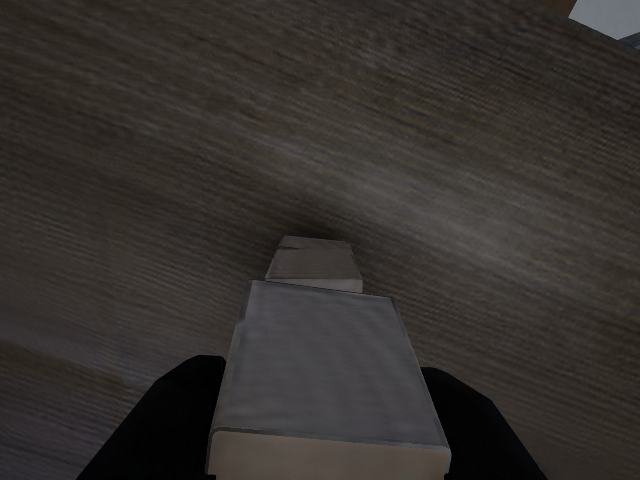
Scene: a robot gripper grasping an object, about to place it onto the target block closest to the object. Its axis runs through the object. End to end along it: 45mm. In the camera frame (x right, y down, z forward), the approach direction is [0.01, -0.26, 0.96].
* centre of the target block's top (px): (313, 320)
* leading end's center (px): (314, 342)
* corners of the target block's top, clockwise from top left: (263, 277), (363, 278), (360, 360), (266, 360)
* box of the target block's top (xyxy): [263, 277, 363, 360]
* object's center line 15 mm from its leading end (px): (311, 400)
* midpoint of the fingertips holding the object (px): (318, 401)
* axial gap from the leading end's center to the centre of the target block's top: 31.4 mm
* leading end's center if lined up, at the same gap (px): (309, 388)
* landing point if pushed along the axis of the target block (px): (316, 285)
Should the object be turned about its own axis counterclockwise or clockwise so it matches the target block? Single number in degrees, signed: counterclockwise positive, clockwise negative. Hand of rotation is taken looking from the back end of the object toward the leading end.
7
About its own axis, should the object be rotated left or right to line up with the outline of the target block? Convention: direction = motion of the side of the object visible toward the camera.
left
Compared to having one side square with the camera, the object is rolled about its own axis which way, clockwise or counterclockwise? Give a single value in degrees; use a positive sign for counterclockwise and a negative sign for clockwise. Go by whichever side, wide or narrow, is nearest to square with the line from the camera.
-5
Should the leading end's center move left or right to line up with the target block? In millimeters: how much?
0.4 mm left
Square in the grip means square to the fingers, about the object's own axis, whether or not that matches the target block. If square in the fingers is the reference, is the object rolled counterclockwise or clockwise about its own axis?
clockwise
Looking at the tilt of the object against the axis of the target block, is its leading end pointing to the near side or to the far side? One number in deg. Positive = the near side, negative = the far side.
11
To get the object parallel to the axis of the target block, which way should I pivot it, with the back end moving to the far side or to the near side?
near side
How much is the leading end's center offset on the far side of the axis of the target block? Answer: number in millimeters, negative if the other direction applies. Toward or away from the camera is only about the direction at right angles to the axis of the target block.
-12.0
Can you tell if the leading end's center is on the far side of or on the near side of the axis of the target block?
near side
